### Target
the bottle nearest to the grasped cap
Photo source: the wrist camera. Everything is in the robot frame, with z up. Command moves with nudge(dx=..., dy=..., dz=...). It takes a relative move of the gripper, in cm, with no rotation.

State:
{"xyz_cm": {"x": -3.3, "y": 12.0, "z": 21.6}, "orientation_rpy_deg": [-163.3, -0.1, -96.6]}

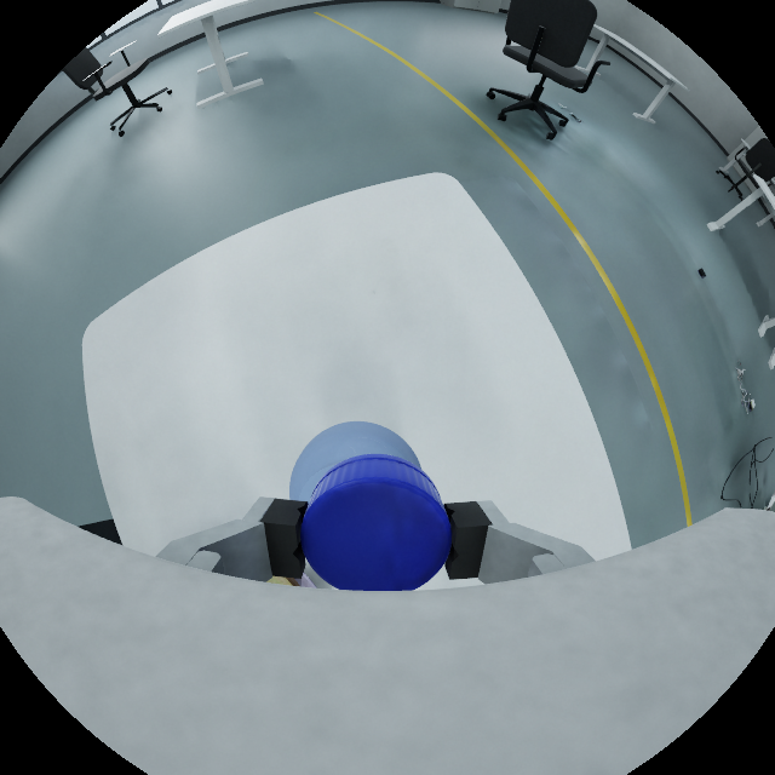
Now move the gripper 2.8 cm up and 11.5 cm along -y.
nudge(dx=0.0, dy=-11.5, dz=2.8)
